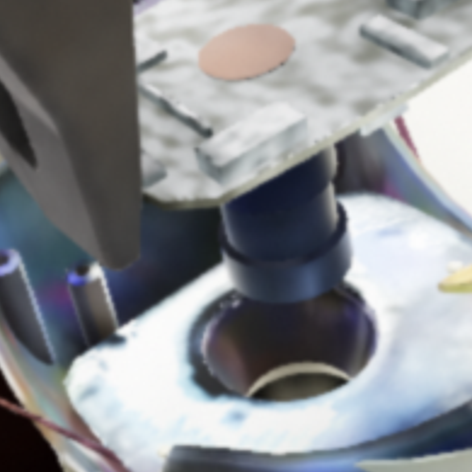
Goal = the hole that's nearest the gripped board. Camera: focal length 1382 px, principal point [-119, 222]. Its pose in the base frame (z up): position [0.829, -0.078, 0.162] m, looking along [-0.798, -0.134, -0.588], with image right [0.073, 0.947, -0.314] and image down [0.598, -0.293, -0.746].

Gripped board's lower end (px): [289, 262]
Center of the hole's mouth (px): [288, 336]
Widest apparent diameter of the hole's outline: 178 px
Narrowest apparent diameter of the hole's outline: 122 px
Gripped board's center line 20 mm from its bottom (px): [264, 142]
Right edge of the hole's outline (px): [378, 321]
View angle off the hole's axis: 44.8 degrees
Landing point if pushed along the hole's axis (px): [305, 349]
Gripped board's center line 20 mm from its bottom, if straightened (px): [266, 143]
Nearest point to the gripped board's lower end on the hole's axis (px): [271, 250]
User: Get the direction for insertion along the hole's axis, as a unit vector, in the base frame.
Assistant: [0.00, 0.00, -1.00]
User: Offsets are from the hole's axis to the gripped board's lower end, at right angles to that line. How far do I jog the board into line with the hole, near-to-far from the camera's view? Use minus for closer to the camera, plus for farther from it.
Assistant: +3.0 mm
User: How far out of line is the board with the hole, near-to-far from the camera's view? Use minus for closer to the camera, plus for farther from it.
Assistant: -3.0 mm
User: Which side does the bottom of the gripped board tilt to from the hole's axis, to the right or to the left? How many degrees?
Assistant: 0.5 degrees right
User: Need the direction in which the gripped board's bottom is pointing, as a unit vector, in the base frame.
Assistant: [0.01, 0.01, -1.00]
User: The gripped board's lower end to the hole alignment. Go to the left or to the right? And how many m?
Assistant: 0.0019 m left
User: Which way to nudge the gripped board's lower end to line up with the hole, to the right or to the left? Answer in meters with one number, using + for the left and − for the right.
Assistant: +0.0019
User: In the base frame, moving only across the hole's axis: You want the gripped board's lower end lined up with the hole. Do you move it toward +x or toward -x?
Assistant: -x
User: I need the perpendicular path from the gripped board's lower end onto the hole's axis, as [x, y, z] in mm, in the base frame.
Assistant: [-3.3, -1.4, 0.0]
